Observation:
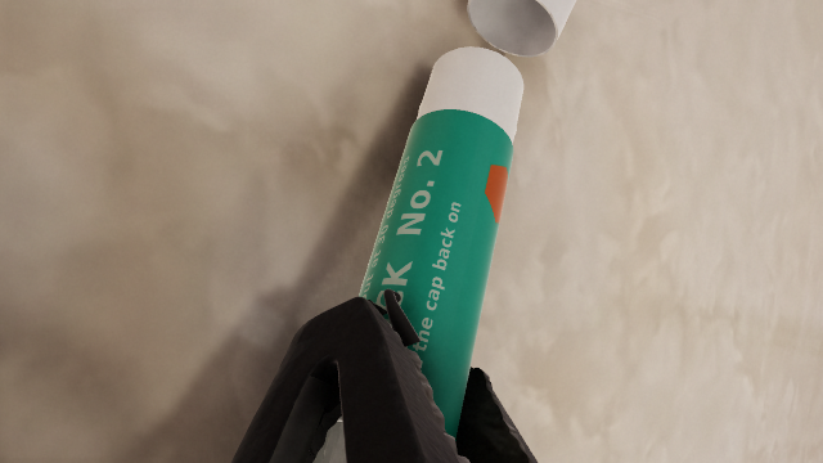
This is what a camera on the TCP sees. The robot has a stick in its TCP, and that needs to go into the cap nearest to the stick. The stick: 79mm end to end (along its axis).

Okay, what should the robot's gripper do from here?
Tilt the stick's rear end 10° to the left and 12° away from the viewer, pivoting on its leading end. Shift the stick 0.0006 m to the right. Then slide it straight in.
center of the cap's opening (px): (511, 22)
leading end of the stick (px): (477, 81)
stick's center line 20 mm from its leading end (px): (456, 163)
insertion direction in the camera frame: [0.44, -0.84, 0.31]
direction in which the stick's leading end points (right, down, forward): [0.24, -0.84, 0.49]
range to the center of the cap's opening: 13.7 cm
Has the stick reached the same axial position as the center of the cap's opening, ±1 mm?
no
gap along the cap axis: 0.0157 m
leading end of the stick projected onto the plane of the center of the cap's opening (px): (509, 20)
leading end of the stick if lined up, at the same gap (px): (479, 83)
